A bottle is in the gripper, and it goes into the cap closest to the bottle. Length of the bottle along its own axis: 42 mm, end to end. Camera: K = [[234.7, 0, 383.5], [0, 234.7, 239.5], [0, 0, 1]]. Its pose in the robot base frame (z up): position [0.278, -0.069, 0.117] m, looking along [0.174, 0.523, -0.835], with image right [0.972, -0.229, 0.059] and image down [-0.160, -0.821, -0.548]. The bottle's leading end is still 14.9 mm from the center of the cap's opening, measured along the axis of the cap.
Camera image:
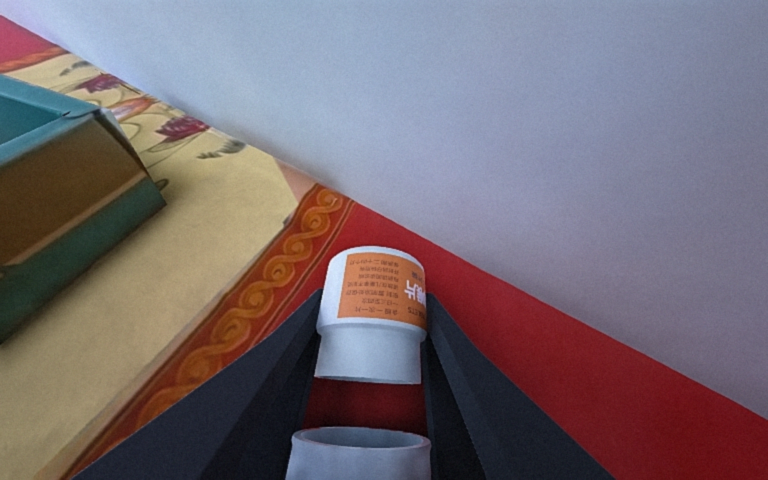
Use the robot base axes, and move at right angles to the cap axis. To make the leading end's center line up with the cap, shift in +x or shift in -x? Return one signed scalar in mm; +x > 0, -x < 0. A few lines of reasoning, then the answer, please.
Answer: Move right ≈ -0.3 mm, along [0.96, -0.28, 0.00]
Move away from the camera ≈ 2.3 mm, along [0.00, 0.01, -1.00]
x: -0.3 × 0.96 + 2.3 × 0.0 = -0.3 mm
=> -0.3
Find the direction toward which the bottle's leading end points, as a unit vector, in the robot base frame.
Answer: [-0.28, -0.96, -0.01]
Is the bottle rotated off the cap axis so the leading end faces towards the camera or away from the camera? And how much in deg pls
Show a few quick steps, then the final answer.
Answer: Leading end at (367, 380)
30 mm back along its center line: (374, 295)
If it were straight, that would be at (374, 295)
The difference has a component of 0.0 px towards the camera
At about 0.85 px/mm, that's 0.0 / 0.85 = 0.0 mm
Its rear end leans asin(0.0 / 30) = 0° that way
=> 0 deg
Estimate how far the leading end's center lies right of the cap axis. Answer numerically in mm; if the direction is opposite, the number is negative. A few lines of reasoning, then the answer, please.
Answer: Leading end at (367, 380), cap at (362, 435)
Gap along the axis ≈ 14.9 mm
Pushed straight in, it lands at (363, 436)
Its miss has a component of 1.1 px right
Scale that way ≈ 3.23 px/mm
Offset = 1.1 / 3.23 = 0.3 mm
=> 0.3
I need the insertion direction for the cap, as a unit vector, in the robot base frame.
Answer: [-0.28, -0.96, 0.00]
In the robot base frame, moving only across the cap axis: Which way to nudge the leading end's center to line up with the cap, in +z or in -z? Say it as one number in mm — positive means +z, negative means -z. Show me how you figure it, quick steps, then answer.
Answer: Move right ≈ -0.3 mm, along [0.96, -0.28, 0.00]
Move away from the camera ≈ 2.3 mm, along [0.00, 0.01, -1.00]
z: -0.3 × 0.0 + 2.3 × -1.0 = -2.3 mm
=> -2.3
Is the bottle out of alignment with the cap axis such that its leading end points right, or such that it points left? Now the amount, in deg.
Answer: 0 deg
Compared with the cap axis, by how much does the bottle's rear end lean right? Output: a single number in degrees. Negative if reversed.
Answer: 0
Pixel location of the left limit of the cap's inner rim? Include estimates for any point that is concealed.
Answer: (301, 432)
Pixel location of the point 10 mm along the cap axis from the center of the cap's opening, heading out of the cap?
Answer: (365, 397)
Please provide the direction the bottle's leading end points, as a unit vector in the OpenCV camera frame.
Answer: [-0.05, 0.84, -0.55]
